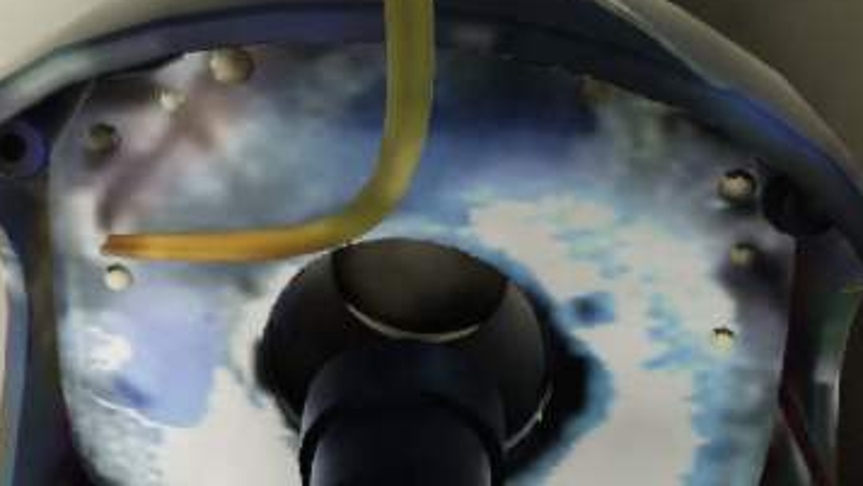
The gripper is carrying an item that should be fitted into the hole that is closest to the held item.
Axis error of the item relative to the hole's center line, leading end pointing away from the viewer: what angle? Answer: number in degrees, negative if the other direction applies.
-2
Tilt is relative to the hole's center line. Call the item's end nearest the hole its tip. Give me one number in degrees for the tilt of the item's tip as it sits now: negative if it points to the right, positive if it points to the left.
+4°
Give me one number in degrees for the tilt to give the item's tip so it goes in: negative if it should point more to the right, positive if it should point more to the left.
-4°
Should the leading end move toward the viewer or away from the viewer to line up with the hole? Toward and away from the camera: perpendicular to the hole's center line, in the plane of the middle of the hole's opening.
toward
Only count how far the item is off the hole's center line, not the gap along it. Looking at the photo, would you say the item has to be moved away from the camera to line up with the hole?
No
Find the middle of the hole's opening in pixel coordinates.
(406, 362)
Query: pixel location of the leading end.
(403, 413)
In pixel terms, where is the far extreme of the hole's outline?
(390, 476)
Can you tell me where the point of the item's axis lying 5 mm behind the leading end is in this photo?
(401, 456)
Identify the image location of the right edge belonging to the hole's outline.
(551, 386)
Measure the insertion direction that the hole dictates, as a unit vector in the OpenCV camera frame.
[0.14, -0.39, 0.91]
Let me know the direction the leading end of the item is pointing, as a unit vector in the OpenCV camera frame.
[0.09, -0.43, 0.90]
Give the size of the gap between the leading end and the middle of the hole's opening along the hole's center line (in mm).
3
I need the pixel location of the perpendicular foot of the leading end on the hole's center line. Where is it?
(402, 387)
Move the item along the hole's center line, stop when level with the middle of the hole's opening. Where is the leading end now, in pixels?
(407, 388)
